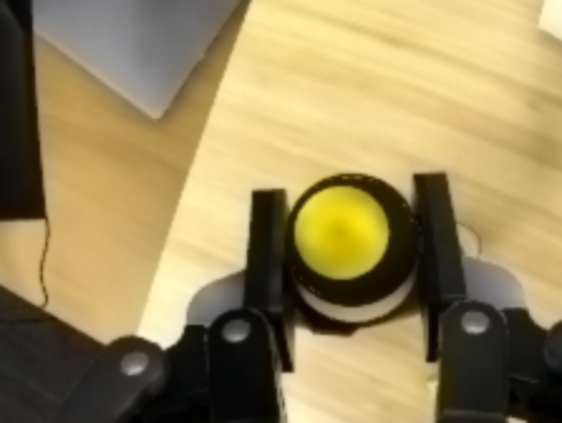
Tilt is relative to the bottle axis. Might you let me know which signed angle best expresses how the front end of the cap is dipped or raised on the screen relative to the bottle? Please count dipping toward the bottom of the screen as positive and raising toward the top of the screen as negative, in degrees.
+11.9°

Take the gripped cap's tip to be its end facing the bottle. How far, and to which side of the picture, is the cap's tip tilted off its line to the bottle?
8.5° to the left

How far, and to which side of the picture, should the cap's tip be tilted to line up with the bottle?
8.5° to the right

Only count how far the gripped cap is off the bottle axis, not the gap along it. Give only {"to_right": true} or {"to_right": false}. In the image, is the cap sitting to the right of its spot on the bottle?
{"to_right": true}

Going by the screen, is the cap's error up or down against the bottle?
The error is up on the screen.

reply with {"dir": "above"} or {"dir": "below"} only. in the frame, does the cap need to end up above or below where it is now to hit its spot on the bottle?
{"dir": "below"}
